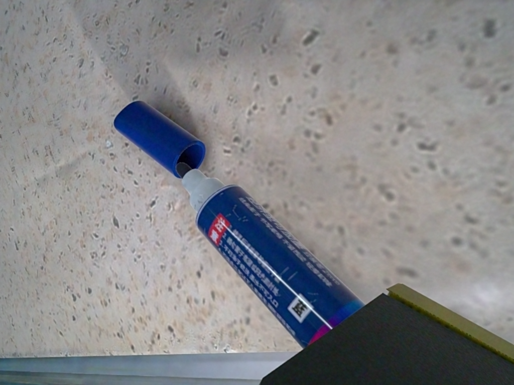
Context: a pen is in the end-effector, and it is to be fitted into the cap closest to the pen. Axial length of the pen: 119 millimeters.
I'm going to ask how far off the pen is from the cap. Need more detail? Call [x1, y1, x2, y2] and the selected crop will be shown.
[90, 80, 250, 240]
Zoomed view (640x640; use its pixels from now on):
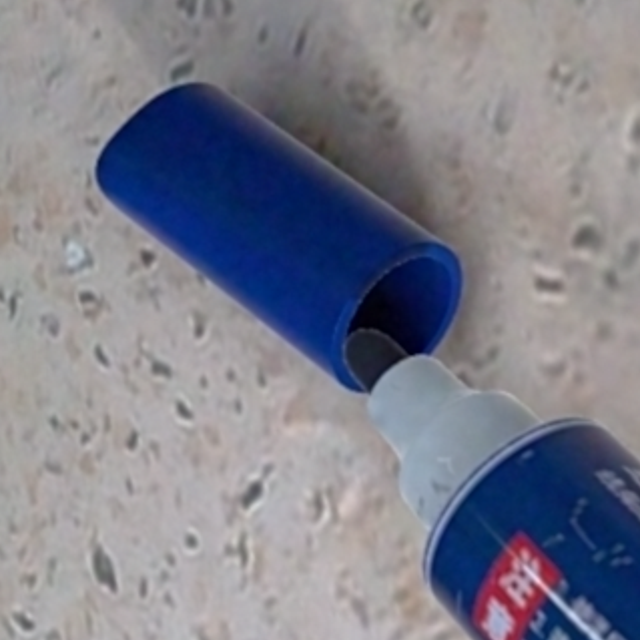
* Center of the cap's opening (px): (400, 319)
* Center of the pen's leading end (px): (352, 337)
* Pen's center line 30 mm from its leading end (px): (571, 564)
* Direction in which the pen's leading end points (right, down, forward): [-0.63, -0.60, 0.50]
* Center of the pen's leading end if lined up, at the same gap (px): (428, 341)

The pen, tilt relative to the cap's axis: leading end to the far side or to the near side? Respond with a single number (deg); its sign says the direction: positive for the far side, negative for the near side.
4.6

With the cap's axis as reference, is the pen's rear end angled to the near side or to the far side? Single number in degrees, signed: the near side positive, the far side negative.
4.6

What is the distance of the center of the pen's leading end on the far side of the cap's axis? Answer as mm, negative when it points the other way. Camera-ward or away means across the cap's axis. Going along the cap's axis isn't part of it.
-9.4

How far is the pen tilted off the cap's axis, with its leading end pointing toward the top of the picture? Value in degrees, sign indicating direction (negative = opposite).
6.8
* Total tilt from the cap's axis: 8.2°
